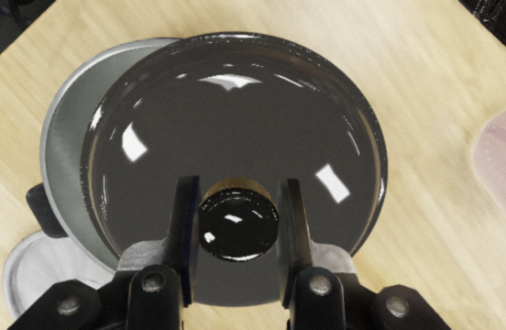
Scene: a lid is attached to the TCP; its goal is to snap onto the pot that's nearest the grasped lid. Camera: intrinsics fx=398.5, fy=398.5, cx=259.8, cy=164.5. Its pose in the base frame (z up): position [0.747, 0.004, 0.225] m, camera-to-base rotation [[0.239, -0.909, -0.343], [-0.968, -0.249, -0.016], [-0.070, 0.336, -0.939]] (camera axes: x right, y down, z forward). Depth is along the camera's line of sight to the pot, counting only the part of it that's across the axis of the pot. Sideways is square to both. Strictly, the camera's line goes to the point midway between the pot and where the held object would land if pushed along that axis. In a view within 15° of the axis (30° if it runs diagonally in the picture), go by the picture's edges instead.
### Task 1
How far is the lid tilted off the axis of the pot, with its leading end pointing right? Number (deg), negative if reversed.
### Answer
-8.5
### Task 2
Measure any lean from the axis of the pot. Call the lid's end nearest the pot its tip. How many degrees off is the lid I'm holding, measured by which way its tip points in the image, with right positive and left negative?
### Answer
-8.5°
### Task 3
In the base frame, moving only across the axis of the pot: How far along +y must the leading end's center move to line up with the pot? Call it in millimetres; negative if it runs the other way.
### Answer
29.6
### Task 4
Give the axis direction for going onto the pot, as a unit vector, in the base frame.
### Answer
[0.00, 0.00, -1.00]
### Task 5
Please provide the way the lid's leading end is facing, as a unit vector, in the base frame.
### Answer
[0.05, 0.14, -0.99]
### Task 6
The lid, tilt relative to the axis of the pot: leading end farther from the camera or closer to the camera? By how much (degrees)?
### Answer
closer, 0.9°
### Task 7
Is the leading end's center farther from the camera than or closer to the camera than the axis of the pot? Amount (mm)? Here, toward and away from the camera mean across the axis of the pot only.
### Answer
closer, 19.3 mm
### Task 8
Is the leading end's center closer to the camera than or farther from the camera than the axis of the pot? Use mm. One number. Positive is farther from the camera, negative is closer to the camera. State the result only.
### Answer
-19.3
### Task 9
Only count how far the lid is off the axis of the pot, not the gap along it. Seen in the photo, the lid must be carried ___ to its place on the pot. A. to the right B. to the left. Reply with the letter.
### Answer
B
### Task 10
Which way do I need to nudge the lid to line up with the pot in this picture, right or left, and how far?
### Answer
Left, 25.6 mm
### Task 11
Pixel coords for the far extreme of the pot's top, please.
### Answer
(122, 282)
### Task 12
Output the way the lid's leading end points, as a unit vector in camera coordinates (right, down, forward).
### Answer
[-0.05, -0.41, 0.91]
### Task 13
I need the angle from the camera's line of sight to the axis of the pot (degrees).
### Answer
27.6°
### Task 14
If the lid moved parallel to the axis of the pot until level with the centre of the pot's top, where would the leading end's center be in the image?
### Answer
(241, 174)
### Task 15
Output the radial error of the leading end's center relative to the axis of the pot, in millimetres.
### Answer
32.1 mm
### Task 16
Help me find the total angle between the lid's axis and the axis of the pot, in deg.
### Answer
8.6°
